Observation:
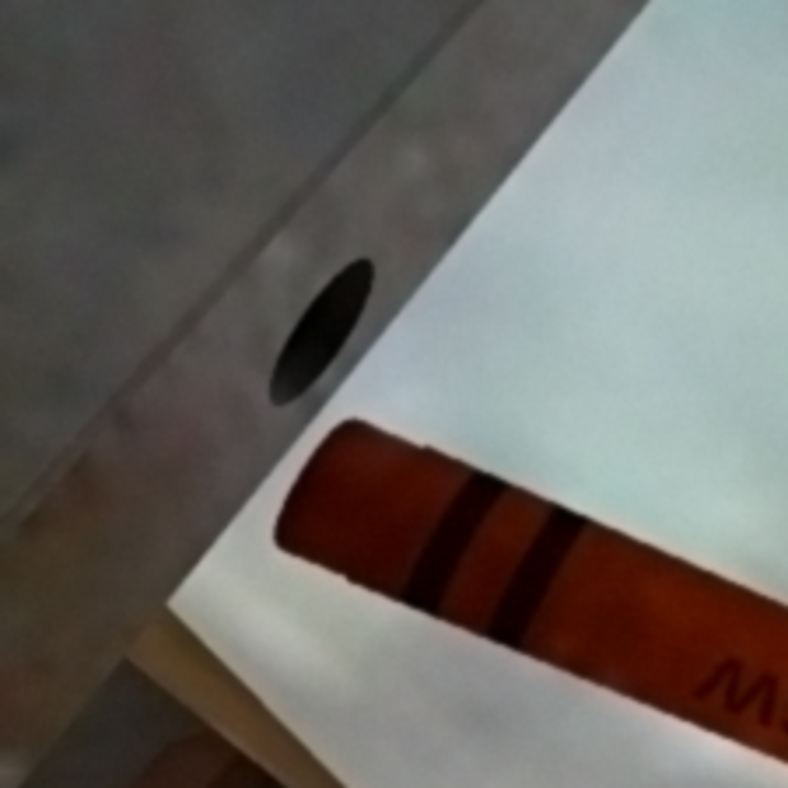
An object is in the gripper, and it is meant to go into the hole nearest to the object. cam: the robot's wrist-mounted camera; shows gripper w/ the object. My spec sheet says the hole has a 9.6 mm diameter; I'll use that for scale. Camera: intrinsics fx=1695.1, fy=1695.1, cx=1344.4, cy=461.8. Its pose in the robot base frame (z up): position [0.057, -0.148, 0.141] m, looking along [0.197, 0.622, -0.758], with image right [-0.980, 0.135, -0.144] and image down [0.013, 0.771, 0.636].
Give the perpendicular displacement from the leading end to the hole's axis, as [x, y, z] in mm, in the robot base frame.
[0.7, 0.9, -10.1]
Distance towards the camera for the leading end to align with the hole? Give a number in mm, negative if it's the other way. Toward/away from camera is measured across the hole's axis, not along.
-7
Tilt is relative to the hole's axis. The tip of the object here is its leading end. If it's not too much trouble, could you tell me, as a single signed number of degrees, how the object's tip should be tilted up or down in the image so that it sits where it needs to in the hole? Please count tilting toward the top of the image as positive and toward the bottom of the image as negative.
+2°
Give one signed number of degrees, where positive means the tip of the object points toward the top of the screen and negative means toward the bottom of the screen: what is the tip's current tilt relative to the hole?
-2
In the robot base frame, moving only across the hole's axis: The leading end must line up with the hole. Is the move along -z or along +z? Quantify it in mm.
10 mm -z
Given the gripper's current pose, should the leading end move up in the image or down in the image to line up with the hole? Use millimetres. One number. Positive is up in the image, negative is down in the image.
7
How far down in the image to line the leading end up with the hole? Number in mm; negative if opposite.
-7
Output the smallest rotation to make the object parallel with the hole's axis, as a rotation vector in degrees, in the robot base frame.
[2, 3, 1]
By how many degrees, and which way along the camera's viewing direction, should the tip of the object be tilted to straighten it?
2° away from the camera
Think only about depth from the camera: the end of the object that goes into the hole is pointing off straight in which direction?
Toward the camera
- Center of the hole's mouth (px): (323, 332)
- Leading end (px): (311, 479)
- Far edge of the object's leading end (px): (326, 484)
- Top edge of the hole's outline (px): (370, 260)
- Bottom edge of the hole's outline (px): (274, 406)
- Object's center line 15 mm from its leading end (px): (589, 599)
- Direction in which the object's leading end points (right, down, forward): [-0.85, -0.44, -0.29]
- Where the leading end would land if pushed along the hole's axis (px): (209, 431)
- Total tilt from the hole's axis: 3°
